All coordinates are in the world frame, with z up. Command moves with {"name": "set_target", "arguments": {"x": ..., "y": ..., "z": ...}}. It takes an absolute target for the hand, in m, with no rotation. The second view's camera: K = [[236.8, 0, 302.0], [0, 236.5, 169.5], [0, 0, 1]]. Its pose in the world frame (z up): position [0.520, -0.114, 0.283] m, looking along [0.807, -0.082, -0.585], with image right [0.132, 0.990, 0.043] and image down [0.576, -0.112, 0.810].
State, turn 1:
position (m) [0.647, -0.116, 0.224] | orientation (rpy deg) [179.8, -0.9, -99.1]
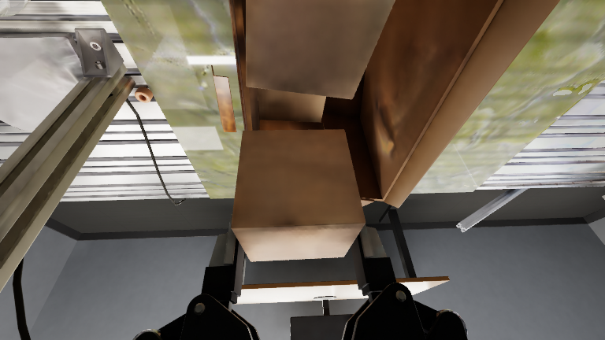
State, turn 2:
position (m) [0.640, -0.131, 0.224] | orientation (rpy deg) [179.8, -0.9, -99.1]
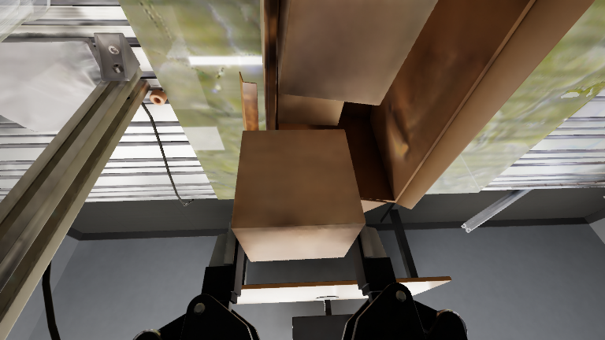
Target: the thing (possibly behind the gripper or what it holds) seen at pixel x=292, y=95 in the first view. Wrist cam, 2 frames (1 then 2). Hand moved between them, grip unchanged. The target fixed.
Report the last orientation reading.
[179.8, -0.9, -99.1]
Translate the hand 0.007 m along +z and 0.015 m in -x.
{"name": "set_target", "arguments": {"x": 0.625, "y": -0.131, "z": 0.231}}
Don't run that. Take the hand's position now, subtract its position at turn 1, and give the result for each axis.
[-0.007, -0.015, 0.000]
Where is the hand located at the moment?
[0.640, -0.131, 0.224]
